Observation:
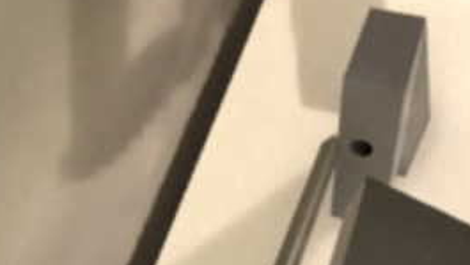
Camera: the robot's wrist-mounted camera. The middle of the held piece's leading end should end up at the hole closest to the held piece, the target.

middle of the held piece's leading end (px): [336, 132]
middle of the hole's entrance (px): [361, 148]
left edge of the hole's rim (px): [350, 144]
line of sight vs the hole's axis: 45 degrees
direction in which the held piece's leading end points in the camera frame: [0.32, -0.62, 0.72]
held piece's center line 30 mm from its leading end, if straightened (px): [307, 212]
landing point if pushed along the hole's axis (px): [338, 127]

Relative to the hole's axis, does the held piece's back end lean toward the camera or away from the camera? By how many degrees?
toward, 1 degree

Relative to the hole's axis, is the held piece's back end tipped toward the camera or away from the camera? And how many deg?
toward, 1 degree

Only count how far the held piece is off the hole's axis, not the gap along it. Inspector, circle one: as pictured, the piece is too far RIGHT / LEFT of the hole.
Left

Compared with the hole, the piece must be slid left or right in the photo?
Right

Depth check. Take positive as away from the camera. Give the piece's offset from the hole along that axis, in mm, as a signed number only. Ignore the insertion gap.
-5
